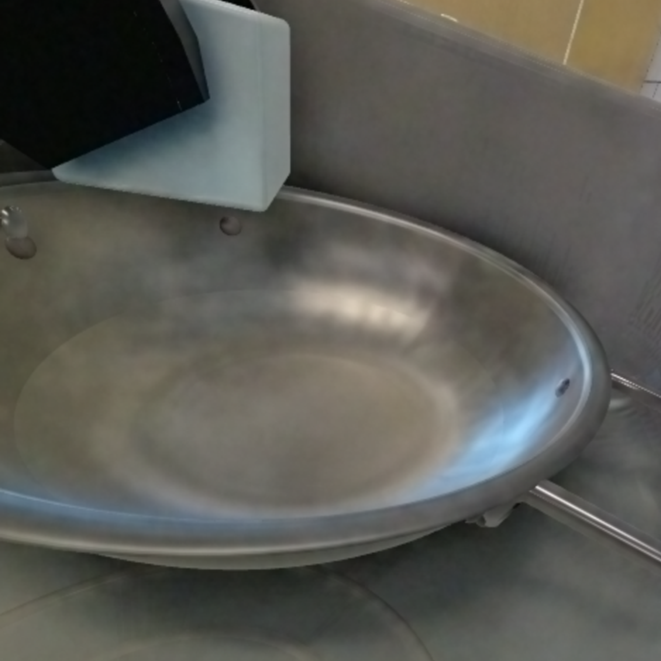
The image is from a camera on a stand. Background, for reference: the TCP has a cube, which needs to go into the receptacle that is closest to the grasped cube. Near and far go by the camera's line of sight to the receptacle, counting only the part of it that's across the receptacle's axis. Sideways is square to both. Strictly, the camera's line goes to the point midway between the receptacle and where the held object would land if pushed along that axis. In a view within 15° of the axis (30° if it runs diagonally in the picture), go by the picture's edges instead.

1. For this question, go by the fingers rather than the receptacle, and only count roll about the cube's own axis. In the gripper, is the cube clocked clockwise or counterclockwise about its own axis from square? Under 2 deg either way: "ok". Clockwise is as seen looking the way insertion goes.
clockwise
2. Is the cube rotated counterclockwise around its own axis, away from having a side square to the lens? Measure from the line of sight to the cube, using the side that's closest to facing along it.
no
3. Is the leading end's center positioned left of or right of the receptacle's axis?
left
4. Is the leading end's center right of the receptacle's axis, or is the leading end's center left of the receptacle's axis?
left
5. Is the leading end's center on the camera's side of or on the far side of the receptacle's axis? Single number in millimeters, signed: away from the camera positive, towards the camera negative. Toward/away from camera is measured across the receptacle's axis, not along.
14
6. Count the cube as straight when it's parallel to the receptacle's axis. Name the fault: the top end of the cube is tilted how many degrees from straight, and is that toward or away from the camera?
2 degrees away from the camera
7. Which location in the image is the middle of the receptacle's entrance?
(320, 279)
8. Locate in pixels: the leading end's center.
(194, 179)
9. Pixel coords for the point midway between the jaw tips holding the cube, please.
(200, 121)
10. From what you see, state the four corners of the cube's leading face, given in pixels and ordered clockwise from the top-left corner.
(47, 182), (126, 147), (290, 176), (271, 215)
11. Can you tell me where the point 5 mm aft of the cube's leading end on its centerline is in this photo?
(189, 143)
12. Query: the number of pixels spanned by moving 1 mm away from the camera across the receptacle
2.8
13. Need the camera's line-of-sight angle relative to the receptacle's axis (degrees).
65
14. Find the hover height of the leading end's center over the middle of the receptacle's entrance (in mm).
8
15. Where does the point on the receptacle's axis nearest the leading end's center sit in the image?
(323, 230)
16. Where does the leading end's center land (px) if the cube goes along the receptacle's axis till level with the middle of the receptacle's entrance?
(197, 230)
